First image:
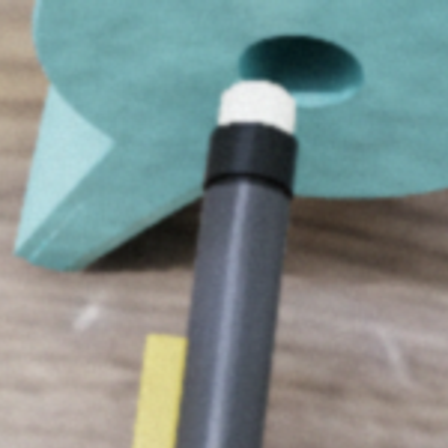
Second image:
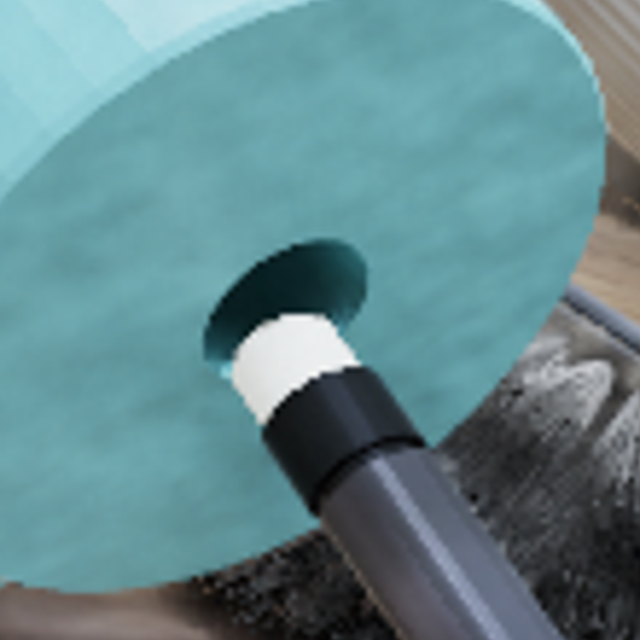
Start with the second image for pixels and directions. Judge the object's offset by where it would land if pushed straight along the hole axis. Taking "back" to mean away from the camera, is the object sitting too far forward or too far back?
too far forward

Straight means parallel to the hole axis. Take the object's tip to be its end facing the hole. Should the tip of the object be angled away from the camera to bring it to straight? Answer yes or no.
yes

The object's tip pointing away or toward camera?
toward

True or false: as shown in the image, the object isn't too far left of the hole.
False

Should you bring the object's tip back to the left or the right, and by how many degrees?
The left, 4.9°

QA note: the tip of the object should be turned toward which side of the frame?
Left
